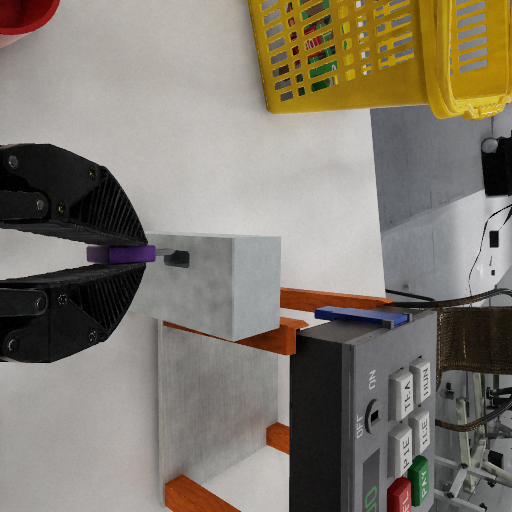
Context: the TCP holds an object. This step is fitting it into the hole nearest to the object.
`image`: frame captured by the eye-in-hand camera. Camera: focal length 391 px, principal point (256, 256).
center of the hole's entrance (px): (176, 258)
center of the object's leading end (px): (171, 251)
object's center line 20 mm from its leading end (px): (141, 252)
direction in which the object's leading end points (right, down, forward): [0.67, -0.05, 0.74]
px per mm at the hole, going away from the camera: 1.0
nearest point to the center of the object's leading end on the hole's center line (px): (169, 258)
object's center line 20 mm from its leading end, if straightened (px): (141, 252)
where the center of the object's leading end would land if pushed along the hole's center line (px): (178, 250)
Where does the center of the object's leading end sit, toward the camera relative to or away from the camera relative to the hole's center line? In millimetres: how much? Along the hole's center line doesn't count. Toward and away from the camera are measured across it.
toward, 2.9 mm
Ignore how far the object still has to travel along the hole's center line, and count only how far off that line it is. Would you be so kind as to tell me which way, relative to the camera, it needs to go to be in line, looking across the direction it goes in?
Away from the camera
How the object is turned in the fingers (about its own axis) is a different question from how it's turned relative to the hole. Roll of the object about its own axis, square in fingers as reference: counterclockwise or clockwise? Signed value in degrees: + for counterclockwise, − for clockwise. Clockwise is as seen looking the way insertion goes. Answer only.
-2.5
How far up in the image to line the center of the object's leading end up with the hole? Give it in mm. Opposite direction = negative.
-4.4
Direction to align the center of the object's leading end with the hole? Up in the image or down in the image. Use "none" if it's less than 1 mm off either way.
down
